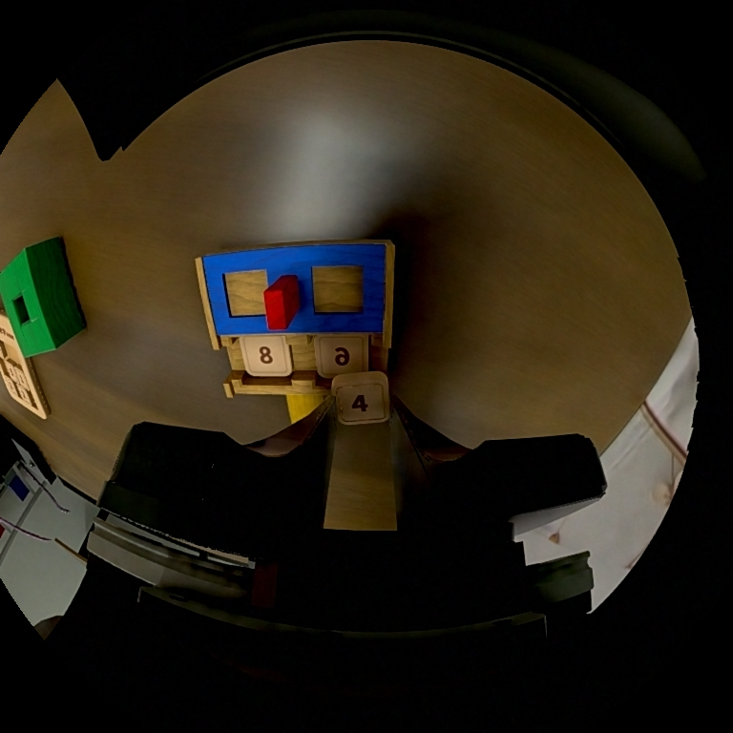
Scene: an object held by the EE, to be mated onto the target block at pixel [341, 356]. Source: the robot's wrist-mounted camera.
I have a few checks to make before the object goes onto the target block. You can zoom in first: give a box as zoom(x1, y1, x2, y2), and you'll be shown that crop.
zoom(280, 300, 460, 480)
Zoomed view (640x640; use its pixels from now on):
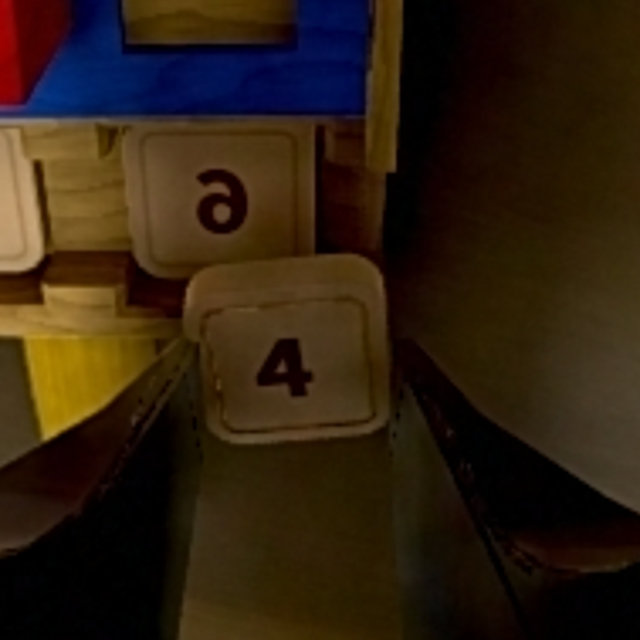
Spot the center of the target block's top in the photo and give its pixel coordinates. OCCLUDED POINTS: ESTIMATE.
[220, 201]
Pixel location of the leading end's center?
[291, 337]
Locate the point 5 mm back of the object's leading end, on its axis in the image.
[291, 357]
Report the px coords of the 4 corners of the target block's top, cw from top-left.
[117, 114], [317, 112], [316, 281], [133, 281]
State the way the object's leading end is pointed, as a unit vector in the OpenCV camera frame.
[0.01, -0.52, 0.86]
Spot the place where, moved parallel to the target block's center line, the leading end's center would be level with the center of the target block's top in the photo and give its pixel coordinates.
[292, 298]
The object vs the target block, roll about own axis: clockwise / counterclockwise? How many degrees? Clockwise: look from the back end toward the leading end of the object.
Counterclockwise, 7 degrees
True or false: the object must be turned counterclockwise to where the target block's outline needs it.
False
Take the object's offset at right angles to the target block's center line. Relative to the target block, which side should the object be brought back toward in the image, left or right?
Left
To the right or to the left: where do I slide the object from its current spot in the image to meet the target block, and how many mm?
To the left, 11.9 mm
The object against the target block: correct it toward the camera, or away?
toward the camera
